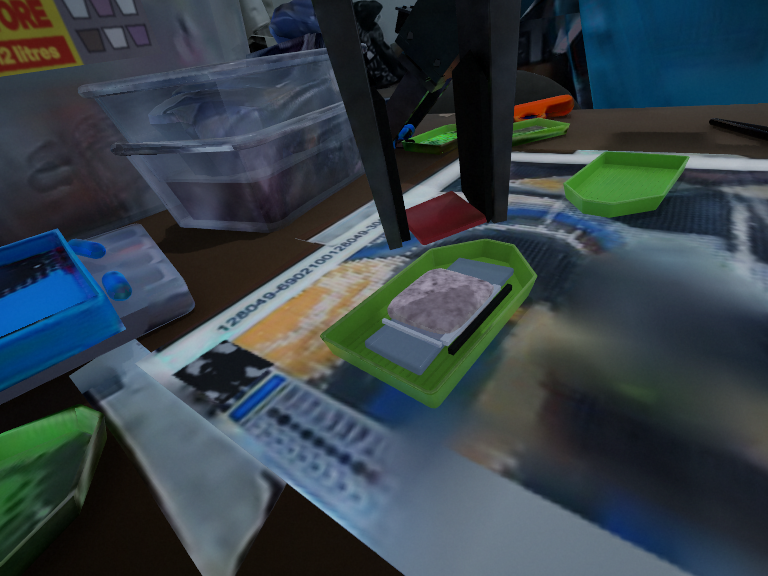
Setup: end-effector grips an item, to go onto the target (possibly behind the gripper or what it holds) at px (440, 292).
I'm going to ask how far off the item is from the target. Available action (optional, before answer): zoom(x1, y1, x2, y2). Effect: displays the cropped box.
zoom(330, 170, 550, 390)
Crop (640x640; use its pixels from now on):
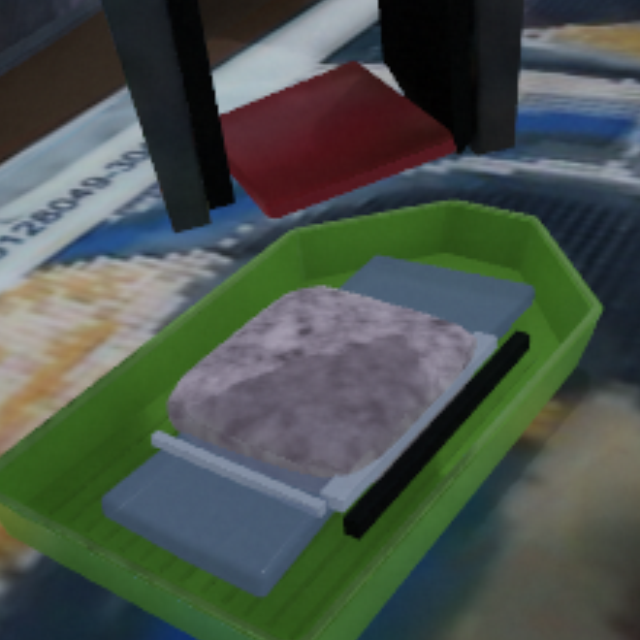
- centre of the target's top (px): (322, 355)
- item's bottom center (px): (318, 142)
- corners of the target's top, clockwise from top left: (160, 387), (302, 273), (482, 324), (348, 461)
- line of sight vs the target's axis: 55°
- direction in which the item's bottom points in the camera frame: [0.19, 0.77, 0.61]
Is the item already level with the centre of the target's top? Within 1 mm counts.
no
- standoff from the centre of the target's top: 31 mm
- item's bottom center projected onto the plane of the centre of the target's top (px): (329, 364)
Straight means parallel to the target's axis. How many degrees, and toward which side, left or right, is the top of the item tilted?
3 degrees, left
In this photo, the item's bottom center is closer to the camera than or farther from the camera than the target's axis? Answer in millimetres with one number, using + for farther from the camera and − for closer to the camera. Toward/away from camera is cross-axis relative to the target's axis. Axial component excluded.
-2
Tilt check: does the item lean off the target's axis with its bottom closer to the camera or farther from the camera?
farther
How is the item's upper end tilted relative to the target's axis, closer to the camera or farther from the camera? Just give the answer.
closer
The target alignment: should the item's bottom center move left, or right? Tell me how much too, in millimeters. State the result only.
left, 1 mm
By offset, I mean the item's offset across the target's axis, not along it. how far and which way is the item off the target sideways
1 mm right
